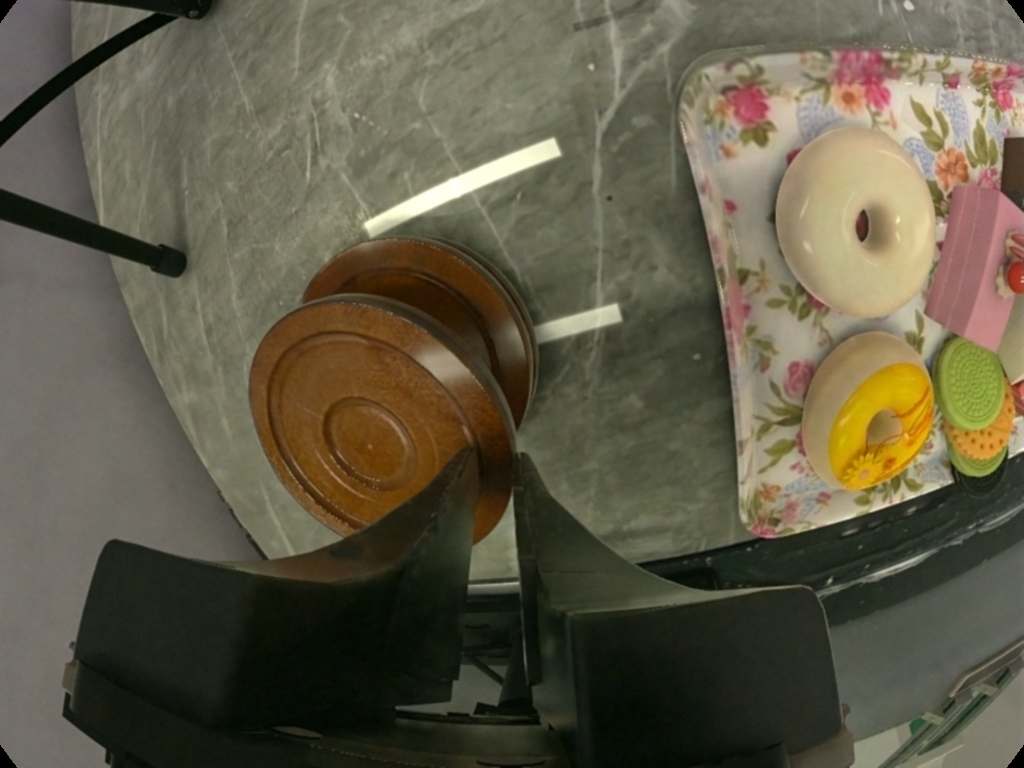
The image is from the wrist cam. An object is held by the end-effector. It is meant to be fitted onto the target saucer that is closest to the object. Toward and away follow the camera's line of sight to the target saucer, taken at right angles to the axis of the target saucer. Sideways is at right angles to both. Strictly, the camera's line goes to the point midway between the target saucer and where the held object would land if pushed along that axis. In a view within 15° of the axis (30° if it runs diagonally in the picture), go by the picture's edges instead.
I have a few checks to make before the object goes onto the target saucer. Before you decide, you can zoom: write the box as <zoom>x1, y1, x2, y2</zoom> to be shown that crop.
<zoom>180, 140, 670, 630</zoom>
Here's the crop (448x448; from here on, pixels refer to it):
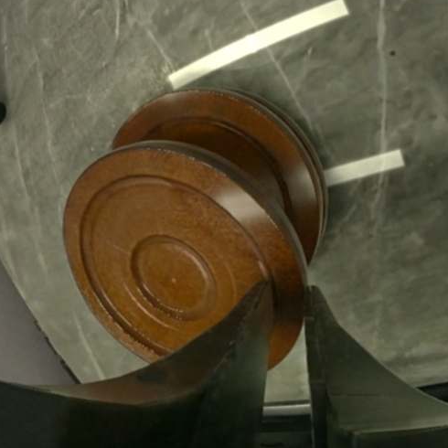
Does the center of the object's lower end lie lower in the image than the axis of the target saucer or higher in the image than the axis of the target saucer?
lower
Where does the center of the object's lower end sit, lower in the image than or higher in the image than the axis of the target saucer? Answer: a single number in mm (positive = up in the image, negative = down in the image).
-12
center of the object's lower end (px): (179, 269)
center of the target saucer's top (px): (199, 211)
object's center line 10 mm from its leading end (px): (168, 282)
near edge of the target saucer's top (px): (281, 128)
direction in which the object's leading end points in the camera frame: [0.20, -0.42, 0.89]
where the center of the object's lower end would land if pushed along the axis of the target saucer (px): (206, 240)
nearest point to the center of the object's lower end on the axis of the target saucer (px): (171, 238)
